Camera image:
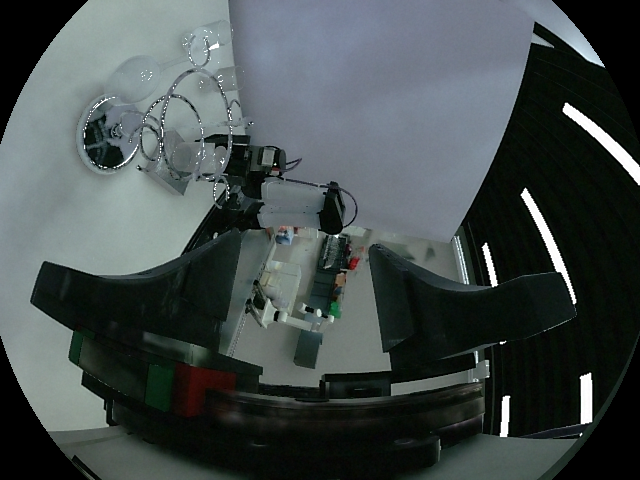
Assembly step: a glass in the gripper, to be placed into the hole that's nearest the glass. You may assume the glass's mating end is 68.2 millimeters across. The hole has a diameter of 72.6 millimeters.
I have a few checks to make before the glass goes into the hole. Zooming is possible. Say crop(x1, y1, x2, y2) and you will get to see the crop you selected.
crop(150, 100, 250, 200)
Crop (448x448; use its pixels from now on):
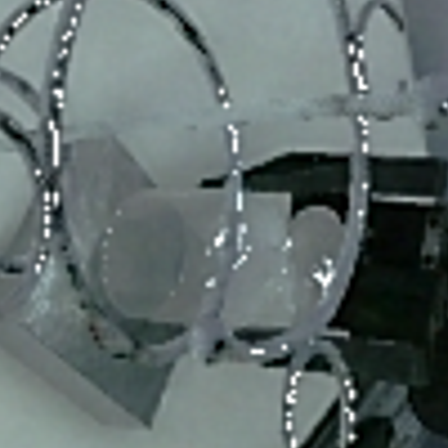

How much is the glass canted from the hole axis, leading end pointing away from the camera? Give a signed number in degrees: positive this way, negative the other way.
2

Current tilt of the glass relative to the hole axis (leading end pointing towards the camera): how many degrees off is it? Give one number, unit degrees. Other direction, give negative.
-2

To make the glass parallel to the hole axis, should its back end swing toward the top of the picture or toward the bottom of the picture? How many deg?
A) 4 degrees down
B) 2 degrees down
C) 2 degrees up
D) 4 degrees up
D

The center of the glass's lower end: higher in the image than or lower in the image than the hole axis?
Higher

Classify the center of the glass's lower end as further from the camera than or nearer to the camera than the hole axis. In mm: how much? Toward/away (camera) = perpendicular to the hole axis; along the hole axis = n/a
Unclear from this view: probably between 2.0 mm further and 17.0 mm further. A closer look or another angle would help.
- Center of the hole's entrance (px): [130, 288]
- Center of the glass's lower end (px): [146, 254]
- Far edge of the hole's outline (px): [174, 285]
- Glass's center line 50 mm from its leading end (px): [216, 258]
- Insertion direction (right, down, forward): [-0.98, -0.15, 0.12]
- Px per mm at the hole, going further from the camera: 1.3
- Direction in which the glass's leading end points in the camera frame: [-0.97, -0.22, 0.12]
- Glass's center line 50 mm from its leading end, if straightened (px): [218, 251]
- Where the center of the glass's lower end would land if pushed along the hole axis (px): [140, 254]
